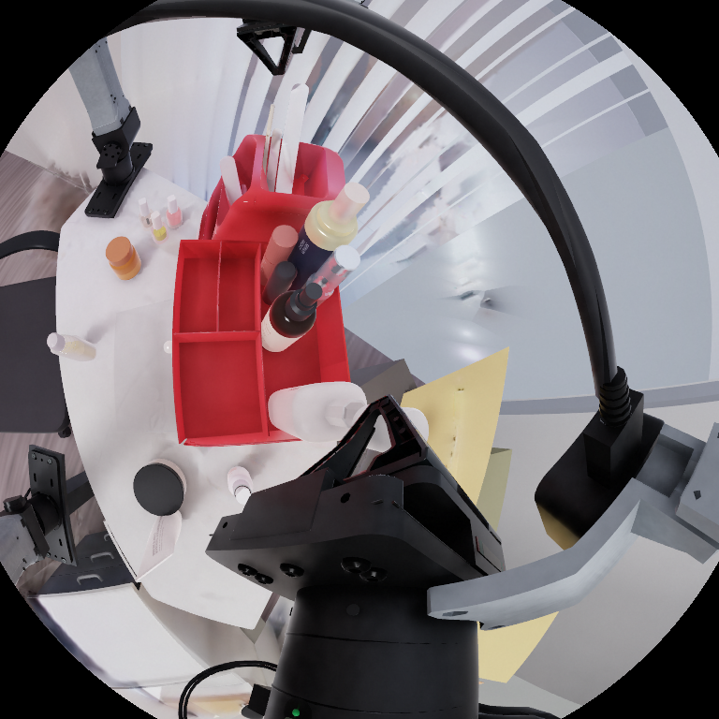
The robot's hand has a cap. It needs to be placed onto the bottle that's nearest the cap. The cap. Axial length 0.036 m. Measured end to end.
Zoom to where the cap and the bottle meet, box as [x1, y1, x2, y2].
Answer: [320, 380, 420, 480]
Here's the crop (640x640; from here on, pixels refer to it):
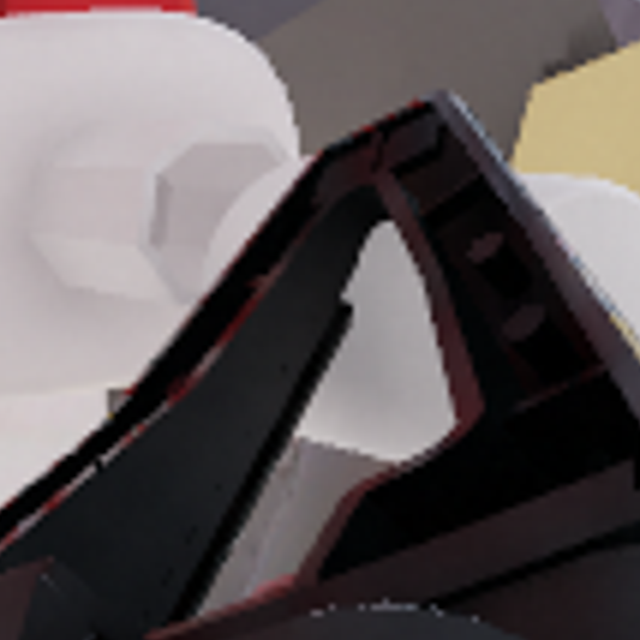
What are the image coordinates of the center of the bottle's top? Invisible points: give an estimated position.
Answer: [227, 216]
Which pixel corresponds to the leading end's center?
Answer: [319, 296]
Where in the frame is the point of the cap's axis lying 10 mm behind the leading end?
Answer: [385, 307]
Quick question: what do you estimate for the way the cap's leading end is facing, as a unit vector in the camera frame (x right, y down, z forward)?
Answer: [-0.55, 0.09, 0.83]
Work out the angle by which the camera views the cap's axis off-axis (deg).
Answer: 36
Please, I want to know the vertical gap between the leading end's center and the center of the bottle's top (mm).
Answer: 21.8
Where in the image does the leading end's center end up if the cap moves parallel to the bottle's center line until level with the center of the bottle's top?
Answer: [214, 280]
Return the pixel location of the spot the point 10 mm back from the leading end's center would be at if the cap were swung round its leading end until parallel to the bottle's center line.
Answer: [375, 304]
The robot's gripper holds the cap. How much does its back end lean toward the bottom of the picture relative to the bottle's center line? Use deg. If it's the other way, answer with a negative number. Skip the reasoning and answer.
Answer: +1
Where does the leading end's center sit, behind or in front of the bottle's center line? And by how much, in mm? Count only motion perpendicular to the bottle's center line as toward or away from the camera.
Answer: 0.6 mm in front
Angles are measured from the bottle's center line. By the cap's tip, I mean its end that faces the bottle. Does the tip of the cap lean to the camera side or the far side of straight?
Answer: It leans to the camera side, by 6°.
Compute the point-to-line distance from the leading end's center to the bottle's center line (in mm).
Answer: 6.8
